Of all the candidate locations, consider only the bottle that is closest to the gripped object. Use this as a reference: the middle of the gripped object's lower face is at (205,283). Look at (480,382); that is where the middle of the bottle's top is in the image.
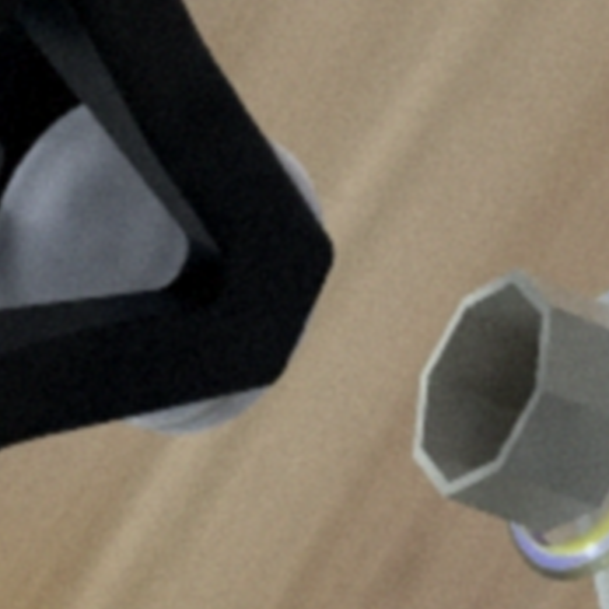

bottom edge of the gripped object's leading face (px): (146,429)
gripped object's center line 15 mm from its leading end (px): (96,237)
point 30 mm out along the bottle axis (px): (227,283)
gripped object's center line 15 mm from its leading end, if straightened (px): (69,230)
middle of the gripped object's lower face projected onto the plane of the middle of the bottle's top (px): (479,389)
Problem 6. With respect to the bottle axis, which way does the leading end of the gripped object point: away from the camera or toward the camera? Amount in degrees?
away, 18°
